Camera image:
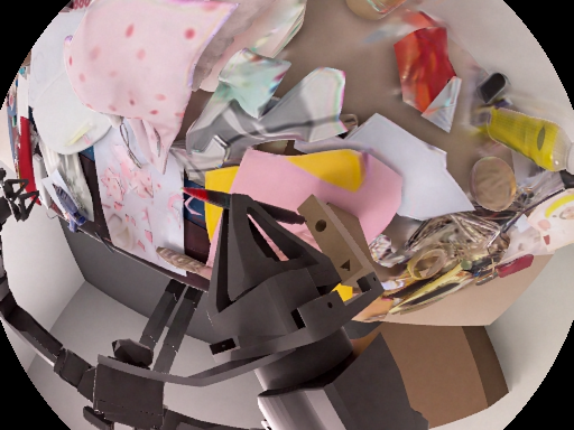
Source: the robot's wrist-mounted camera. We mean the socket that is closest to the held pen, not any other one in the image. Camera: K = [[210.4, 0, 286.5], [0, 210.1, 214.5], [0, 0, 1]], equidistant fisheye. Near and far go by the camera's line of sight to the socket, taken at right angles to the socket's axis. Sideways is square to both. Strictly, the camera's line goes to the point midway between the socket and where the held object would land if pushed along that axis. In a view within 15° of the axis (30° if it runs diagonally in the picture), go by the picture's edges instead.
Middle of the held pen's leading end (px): (306, 221)
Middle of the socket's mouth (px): (320, 225)
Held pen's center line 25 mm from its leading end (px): (286, 216)
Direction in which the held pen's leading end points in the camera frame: [0.76, 0.20, 0.62]
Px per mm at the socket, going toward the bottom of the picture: 1.0
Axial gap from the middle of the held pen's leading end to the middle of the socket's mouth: 22 mm
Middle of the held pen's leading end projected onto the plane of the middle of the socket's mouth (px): (319, 228)
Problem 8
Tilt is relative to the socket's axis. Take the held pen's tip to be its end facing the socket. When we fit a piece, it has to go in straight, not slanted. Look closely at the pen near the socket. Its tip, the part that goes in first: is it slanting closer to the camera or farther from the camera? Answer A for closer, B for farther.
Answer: A
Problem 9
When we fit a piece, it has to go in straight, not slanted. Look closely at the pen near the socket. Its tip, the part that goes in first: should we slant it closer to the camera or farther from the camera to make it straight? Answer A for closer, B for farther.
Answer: B
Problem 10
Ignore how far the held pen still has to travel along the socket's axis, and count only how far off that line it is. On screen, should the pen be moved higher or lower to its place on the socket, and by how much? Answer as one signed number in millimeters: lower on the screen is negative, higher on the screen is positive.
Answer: +3 mm
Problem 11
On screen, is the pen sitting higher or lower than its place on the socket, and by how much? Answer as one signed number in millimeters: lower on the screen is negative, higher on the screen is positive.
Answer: -3 mm
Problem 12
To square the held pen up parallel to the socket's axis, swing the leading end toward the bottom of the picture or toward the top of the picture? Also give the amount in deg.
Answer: 10.1° down
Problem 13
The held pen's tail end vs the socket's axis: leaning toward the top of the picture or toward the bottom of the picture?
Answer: Down
